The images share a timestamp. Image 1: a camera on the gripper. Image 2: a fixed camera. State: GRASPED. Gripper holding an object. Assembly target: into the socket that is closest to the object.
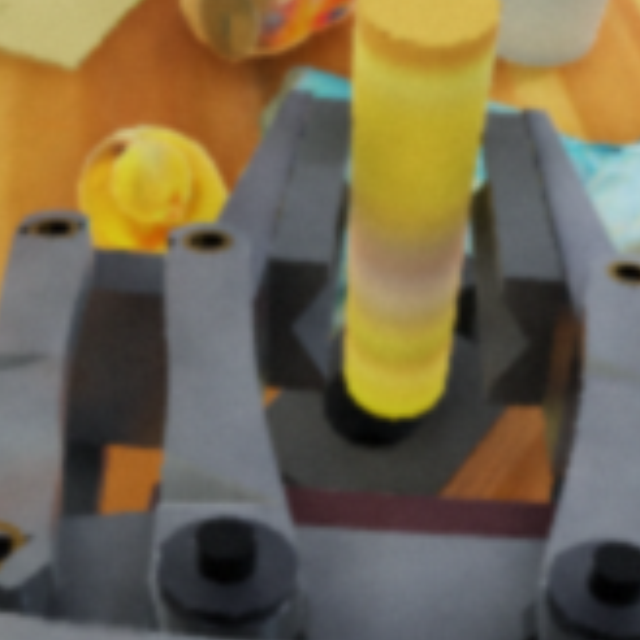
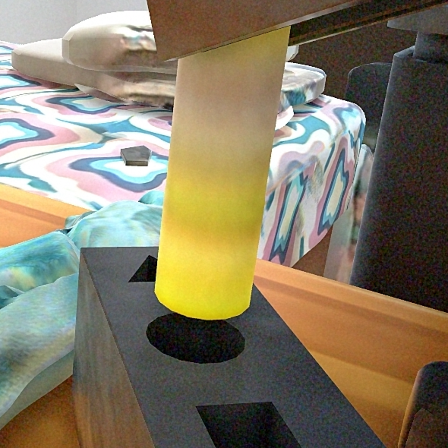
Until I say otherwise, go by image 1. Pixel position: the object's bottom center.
(395, 376)

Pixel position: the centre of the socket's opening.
(373, 404)

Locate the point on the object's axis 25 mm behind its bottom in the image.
(401, 309)

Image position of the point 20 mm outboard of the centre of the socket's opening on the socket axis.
(378, 353)

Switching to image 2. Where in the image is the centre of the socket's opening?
(195, 336)

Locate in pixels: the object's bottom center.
(202, 296)

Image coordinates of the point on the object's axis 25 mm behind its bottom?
(214, 196)

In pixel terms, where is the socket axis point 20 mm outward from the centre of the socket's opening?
(205, 257)

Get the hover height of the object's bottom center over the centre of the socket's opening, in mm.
7.9

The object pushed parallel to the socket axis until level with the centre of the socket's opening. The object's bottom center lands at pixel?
(198, 326)

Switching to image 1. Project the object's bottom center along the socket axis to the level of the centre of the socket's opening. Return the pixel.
(392, 395)

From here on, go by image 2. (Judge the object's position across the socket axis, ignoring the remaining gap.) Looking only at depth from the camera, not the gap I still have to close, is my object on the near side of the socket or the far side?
It's on the far side.

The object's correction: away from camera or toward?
Toward the camera.

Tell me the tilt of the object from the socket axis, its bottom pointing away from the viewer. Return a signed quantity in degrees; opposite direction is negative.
1.8

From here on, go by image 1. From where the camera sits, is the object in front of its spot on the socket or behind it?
behind

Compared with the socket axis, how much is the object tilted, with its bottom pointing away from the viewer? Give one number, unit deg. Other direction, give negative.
1.1

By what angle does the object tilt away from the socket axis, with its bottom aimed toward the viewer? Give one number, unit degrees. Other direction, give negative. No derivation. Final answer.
-1.1
